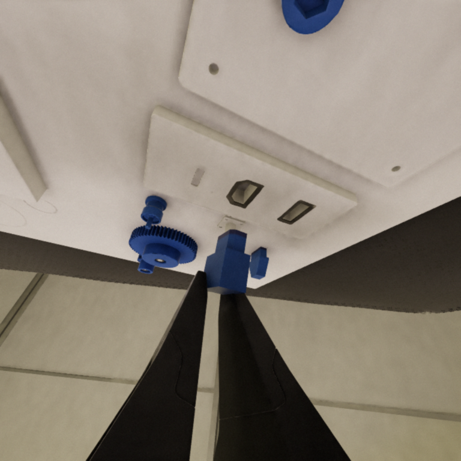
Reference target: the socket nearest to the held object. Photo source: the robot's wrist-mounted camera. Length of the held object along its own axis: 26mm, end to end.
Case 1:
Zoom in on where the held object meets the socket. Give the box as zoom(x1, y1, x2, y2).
zoom(160, 130, 340, 310)
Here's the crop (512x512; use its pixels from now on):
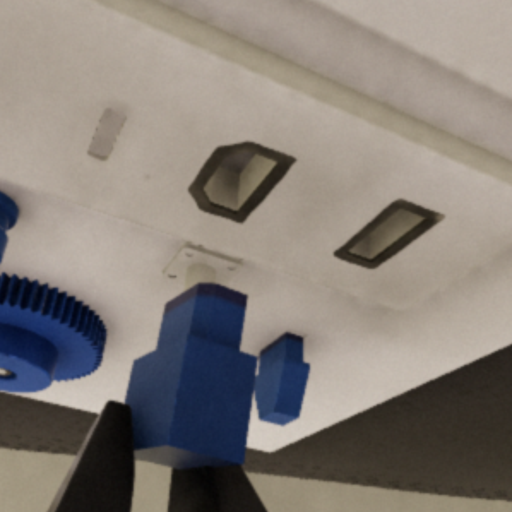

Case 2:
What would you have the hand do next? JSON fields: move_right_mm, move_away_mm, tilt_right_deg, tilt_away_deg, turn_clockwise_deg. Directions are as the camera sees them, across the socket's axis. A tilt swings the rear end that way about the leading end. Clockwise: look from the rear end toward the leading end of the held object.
{"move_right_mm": 4.2, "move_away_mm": 6.3, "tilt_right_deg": 4, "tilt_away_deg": -8, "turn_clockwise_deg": 0}

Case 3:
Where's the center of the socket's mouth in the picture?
[235, 182]

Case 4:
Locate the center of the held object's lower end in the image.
[202, 301]

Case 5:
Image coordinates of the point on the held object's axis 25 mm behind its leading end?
[174, 452]

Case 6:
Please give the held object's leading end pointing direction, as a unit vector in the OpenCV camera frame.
[0.17, -0.90, 0.40]

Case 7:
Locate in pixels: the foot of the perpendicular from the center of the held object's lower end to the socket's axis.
[224, 321]

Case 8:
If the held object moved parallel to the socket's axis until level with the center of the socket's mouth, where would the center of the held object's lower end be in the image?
[216, 158]

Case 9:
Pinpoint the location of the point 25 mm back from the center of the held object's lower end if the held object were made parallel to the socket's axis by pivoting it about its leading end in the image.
[186, 449]
